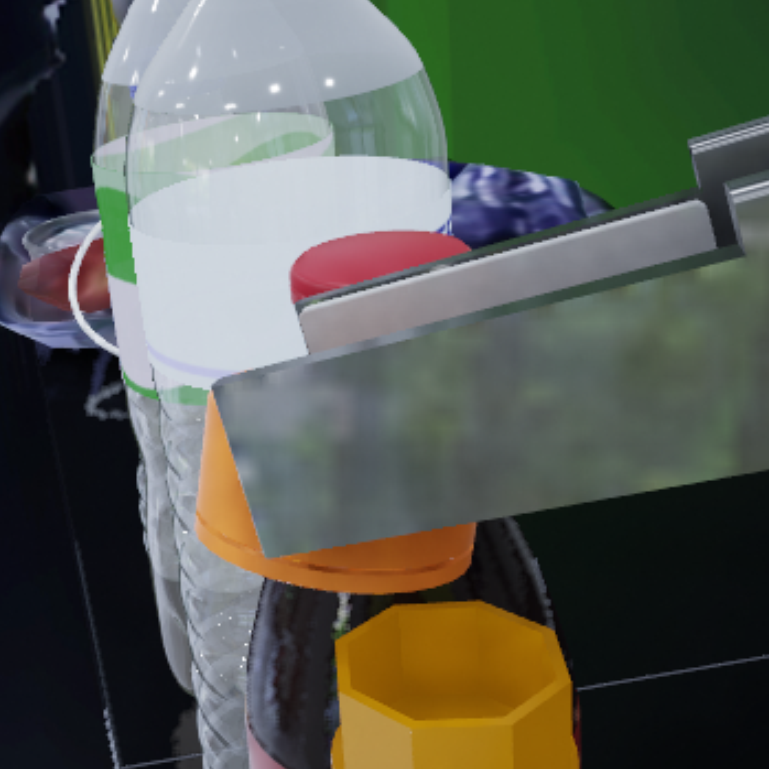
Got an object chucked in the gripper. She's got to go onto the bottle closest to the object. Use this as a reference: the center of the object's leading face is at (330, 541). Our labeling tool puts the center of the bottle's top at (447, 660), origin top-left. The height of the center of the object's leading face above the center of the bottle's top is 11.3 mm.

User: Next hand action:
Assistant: Swing the object's top 10° to the left and 8° toward the viewer, pivoting on its lower end. Shift the object 12.5 mm to the right and 8.8 mm toward the viewer. Then push it straight on.
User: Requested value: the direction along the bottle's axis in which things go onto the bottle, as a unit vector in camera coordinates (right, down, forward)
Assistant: [0.15, 0.91, 0.39]
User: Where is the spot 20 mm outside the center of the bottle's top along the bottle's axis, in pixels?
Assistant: (440, 505)
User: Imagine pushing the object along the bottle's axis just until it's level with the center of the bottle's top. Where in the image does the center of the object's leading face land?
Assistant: (337, 622)
